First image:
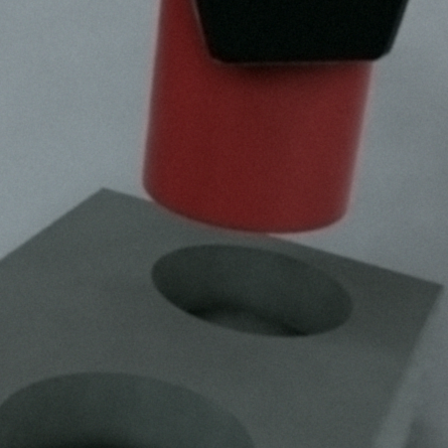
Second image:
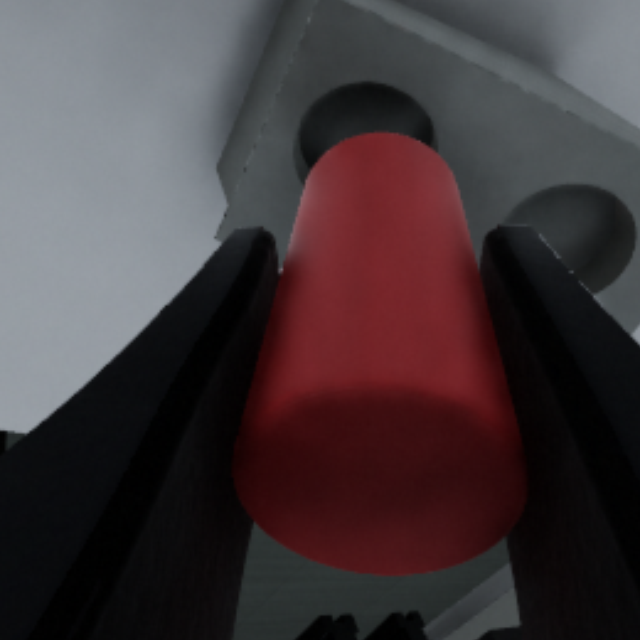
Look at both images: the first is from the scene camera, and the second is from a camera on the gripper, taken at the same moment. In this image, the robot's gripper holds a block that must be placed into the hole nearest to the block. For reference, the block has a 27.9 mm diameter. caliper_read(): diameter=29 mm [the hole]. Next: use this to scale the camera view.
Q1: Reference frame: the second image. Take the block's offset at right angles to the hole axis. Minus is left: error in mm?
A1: 2.7 mm

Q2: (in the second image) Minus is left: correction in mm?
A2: -2.7 mm

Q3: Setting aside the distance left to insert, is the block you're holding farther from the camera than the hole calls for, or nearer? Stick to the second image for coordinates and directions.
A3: Farther

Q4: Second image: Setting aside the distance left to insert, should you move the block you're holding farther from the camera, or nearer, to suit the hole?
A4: Nearer

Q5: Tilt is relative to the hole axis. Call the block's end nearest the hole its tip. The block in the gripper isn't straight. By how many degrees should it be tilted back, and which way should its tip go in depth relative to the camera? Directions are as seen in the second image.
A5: 2.3°, tip away from the camera
